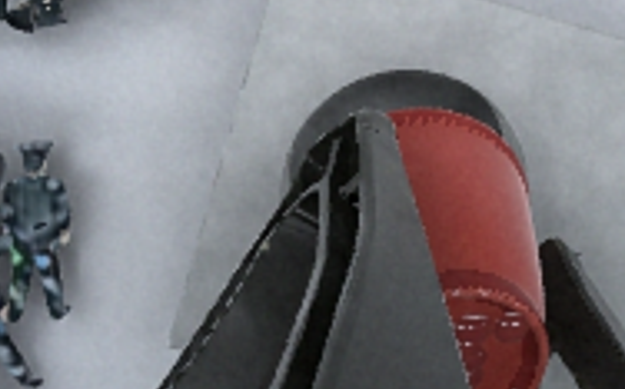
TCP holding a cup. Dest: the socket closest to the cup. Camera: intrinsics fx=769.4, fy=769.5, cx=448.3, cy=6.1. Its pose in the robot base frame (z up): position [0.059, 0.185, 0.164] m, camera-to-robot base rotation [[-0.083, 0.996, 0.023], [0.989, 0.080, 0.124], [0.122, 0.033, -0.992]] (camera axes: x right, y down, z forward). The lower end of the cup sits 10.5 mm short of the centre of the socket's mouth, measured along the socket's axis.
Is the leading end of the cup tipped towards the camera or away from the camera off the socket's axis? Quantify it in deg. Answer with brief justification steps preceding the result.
Leading end at (409, 216)
10 mm back along its center line: (420, 257)
If it were straight, that would be at (414, 237)
The difference has a component of 21.9 px away from the camera
At about 6.75 px/mm, that's 21.9 / 6.75 = 3.2 mm
Its rear end leans asin(3.2 / 10) = 19° that way, so its leading end points towards the camera
=> Towards, 19°

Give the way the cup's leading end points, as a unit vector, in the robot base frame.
[-0.30, -0.12, -0.95]

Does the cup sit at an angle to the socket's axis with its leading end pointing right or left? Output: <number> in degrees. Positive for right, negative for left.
-1

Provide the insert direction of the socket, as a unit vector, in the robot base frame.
[0.00, 0.00, -1.00]
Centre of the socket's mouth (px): (406, 193)
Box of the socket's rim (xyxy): [280, 69, 528, 315]
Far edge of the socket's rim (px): (435, 311)
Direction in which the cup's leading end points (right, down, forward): [-0.21, -0.34, 0.92]
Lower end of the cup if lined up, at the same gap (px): (411, 211)
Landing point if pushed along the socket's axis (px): (405, 197)
